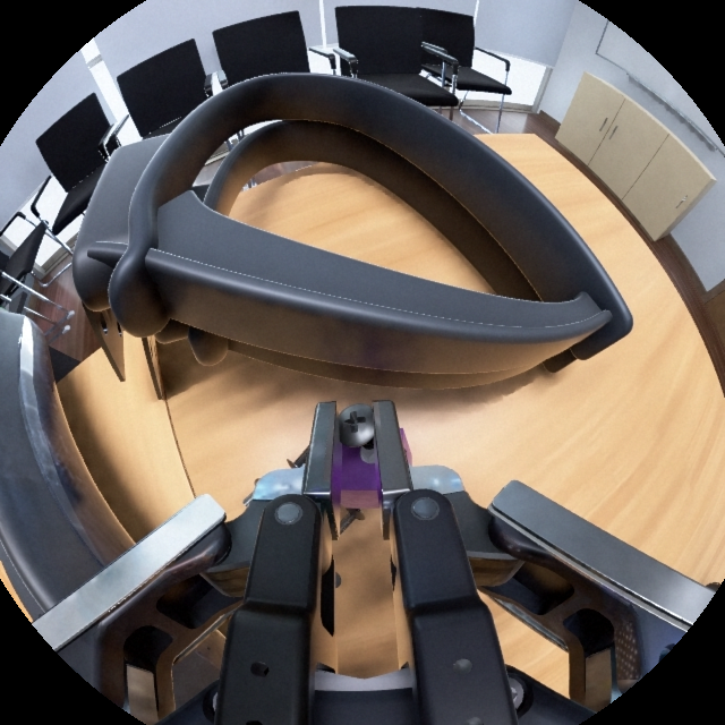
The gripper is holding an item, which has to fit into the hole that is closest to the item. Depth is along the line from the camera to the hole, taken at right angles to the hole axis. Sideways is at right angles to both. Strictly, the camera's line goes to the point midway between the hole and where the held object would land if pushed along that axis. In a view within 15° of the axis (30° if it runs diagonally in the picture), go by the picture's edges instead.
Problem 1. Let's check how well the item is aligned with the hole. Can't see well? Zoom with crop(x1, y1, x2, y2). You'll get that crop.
crop(330, 380, 450, 500)
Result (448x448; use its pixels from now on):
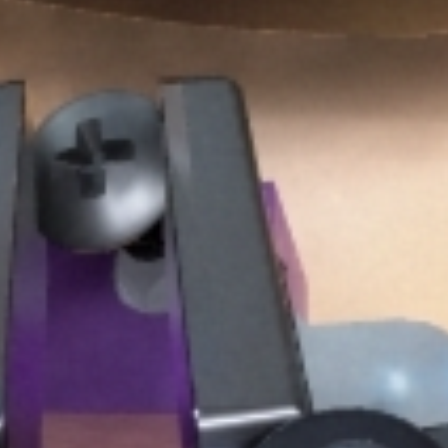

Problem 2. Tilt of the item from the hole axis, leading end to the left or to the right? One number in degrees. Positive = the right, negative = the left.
5

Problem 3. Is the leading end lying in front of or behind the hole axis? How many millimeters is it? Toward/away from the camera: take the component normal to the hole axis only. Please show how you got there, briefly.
Leading end at (154, 236), hole at (162, 267)
Gap along the axis ≈ 18.0 mm
Pushed straight in, it lands at (196, 311)
Its miss has a component of 54.7 px toward the viewer
Scale that way ≈ 7.7 px/mm
Offset = 54.7 / 7.7 = 7.1 mm
=> In front, 7.1 mm

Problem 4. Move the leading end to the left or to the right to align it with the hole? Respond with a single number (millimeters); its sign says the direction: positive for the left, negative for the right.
0.9

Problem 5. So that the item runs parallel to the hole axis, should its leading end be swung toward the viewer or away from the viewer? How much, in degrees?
Toward, 5°

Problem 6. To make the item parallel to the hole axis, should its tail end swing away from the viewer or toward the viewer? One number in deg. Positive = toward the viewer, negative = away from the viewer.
-5

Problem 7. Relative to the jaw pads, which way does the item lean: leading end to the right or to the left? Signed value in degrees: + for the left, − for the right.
-17
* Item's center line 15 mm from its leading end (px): (103, 173)
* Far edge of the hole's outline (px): (143, 233)
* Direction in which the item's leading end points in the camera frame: [0.31, 0.58, 0.75]
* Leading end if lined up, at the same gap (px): (117, 188)
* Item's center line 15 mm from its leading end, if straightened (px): (110, 154)
